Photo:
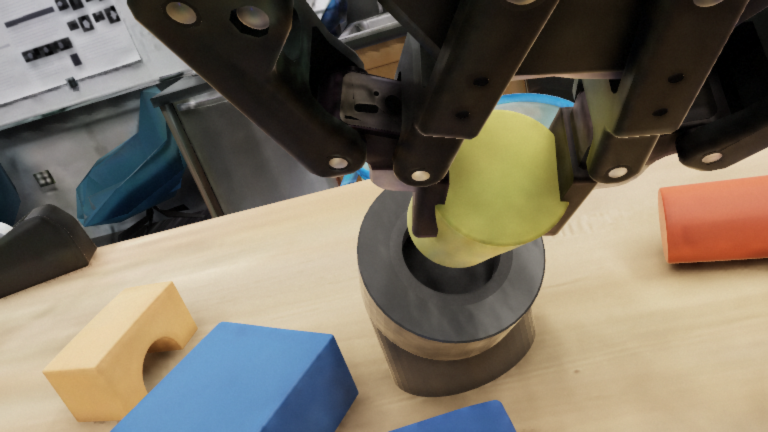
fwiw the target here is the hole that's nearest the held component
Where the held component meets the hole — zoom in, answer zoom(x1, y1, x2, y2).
zoom(280, 0, 680, 400)
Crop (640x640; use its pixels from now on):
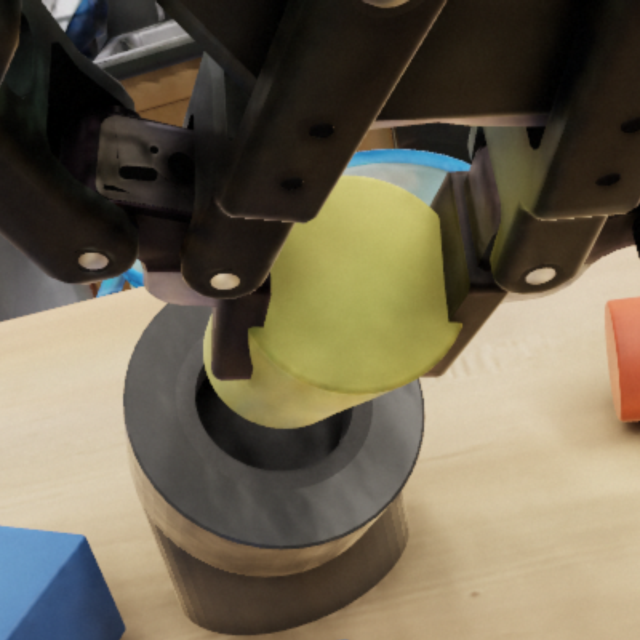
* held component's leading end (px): (281, 353)
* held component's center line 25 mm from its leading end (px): (298, 334)
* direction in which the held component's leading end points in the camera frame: [-0.03, 0.18, 0.98]
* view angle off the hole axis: 23°
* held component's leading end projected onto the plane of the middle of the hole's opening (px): (275, 369)
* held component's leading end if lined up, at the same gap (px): (279, 381)

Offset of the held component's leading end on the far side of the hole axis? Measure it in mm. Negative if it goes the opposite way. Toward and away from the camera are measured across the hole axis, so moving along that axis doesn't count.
7.6

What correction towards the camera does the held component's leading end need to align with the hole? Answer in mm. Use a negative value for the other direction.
7.6

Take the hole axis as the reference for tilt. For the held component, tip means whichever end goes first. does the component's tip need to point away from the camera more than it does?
no

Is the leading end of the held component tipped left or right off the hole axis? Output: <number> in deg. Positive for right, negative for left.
-6
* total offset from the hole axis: 7.8 mm
